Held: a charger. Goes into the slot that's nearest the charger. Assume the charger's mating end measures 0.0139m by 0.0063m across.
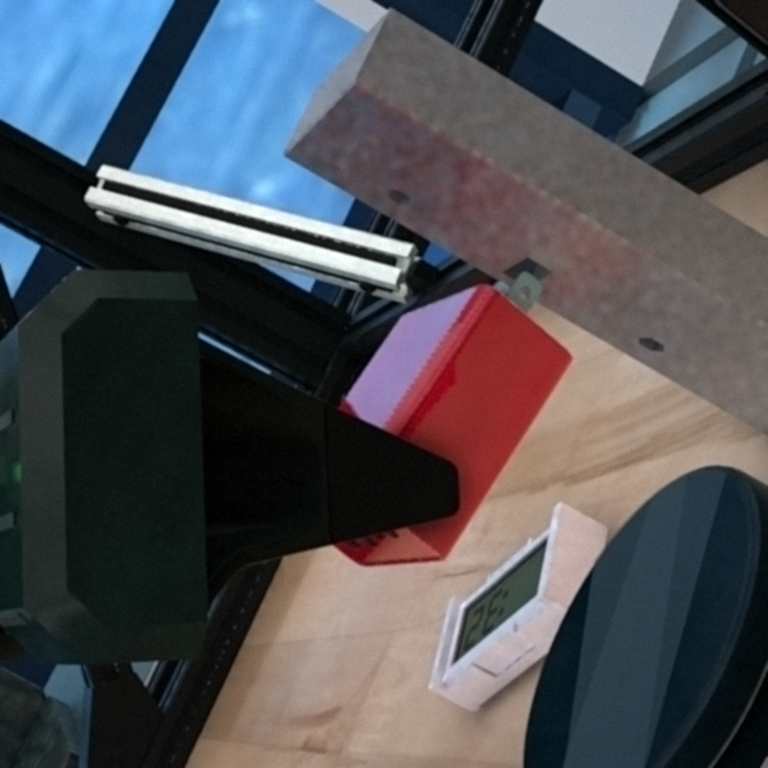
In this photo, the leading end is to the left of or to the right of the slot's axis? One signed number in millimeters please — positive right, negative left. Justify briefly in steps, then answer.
Leading end at (520, 283), slot at (527, 272)
Gap along the axis ≈ 3.2 mm
Pushed straight in, it lands at (525, 271)
Its miss has a component of 2.0 px left
Scale that way ≈ 4.34 px/mm
Offset = 2.0 / 4.34 = 0.5 mm
Answer: -0.5
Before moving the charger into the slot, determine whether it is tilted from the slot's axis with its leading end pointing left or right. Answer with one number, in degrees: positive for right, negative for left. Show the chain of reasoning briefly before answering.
Leading end at (520, 283)
30 mm back along its center line: (453, 384)
If it were straight, that would be at (470, 396)
The difference has a component of 20.8 px left
At about 4.45 px/mm, that's 20.8 / 4.45 = 4.7 mm
Its rear end leans asin(4.7 / 30) = 9° that way, so its leading end points right
Answer: 9
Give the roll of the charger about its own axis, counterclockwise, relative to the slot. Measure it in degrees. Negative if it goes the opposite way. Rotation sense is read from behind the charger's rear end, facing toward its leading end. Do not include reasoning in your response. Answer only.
-4
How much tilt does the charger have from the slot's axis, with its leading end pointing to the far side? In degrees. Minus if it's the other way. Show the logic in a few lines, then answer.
Leading end at (520, 283)
30 mm back along its center line: (453, 384)
If it were straight, that would be at (470, 396)
The difference has a component of 1.8 px to the near side
At about 1.44 px/mm, that's 1.8 / 1.44 = 1.2 mm
Its rear end leans asin(1.2 / 30) = 2° that way, so its leading end points to the far side
Answer: 2
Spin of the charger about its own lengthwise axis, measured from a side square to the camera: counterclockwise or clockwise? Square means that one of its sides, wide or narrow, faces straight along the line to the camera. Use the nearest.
Clockwise
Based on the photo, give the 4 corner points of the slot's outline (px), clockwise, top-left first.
(501, 272), (527, 257), (554, 272), (527, 287)
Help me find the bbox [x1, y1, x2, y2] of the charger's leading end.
[496, 268, 544, 296]
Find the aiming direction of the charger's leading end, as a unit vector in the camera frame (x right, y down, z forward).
[0.53, -0.78, 0.34]
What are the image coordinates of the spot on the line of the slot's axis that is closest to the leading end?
(522, 284)
